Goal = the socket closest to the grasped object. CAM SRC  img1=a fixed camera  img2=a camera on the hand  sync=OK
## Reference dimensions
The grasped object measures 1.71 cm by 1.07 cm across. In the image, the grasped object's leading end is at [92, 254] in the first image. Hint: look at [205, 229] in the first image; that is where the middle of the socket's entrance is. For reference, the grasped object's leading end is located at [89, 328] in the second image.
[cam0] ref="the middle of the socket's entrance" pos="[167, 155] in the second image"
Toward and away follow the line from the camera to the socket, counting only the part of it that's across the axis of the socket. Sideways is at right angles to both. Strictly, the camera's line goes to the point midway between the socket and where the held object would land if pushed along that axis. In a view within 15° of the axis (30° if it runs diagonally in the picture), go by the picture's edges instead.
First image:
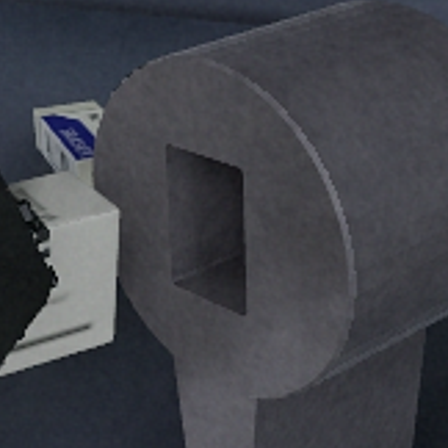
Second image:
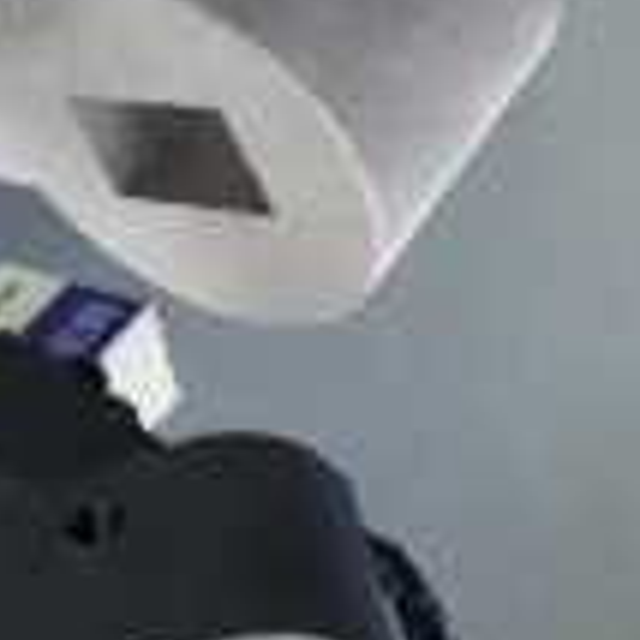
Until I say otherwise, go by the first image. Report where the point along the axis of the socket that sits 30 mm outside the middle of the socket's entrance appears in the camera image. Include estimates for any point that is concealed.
[10, 308]
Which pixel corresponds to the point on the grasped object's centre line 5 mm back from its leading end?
[54, 264]
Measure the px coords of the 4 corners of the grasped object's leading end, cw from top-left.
[69, 167], [122, 208], [115, 342], [66, 295]
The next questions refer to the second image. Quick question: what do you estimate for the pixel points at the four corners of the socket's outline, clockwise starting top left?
[61, 95], [220, 108], [277, 217], [118, 197]
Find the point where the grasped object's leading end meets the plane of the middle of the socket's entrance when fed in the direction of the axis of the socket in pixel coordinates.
[209, 177]
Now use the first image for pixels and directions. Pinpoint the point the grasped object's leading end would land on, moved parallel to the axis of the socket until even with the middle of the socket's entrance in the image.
[217, 204]
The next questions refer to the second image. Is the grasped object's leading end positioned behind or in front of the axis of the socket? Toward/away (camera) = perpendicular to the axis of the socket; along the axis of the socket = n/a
In front
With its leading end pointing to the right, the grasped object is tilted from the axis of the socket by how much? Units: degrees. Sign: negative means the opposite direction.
5
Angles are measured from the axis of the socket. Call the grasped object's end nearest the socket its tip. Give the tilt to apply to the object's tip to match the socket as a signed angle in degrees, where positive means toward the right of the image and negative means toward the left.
-5°
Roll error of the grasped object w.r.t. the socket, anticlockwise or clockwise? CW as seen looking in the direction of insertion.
Clockwise
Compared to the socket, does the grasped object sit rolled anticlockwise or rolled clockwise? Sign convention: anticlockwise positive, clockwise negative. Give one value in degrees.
-8
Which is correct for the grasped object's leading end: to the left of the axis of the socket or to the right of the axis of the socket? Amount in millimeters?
Right, 4.2 mm
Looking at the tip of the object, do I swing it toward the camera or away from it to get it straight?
Toward
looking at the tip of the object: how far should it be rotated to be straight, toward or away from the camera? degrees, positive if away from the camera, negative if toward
-6°
